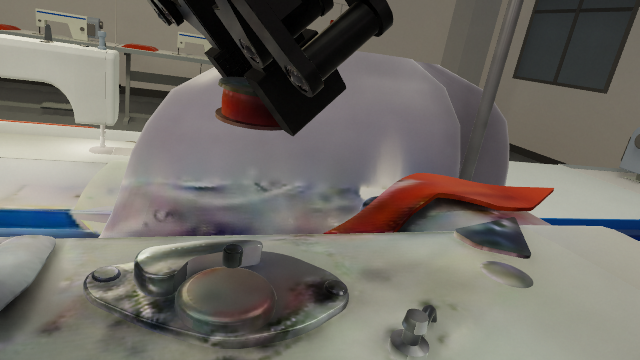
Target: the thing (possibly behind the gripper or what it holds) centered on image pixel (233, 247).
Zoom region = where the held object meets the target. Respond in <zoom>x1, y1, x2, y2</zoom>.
<zoom>130, 20, 390, 280</zoom>
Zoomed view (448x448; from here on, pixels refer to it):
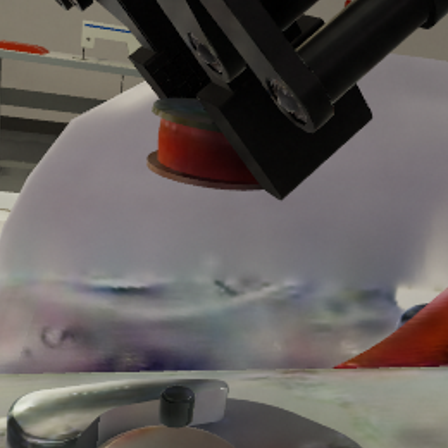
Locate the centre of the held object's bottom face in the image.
[216, 170]
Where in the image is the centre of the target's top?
[178, 392]
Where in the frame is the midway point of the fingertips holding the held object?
[270, 124]
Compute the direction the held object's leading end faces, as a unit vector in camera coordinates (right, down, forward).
[-0.15, 0.91, 0.38]
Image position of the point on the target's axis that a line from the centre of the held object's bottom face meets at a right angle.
[201, 179]
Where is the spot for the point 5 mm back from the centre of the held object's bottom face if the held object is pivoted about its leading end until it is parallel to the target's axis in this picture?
[220, 138]
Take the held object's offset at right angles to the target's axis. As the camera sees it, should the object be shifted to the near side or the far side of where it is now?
the near side
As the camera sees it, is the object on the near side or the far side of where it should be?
the far side
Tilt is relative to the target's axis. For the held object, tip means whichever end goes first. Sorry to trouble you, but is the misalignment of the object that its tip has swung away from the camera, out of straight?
Yes
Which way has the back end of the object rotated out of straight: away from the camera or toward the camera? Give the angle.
Toward the camera, 4°
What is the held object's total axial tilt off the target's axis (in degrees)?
5°
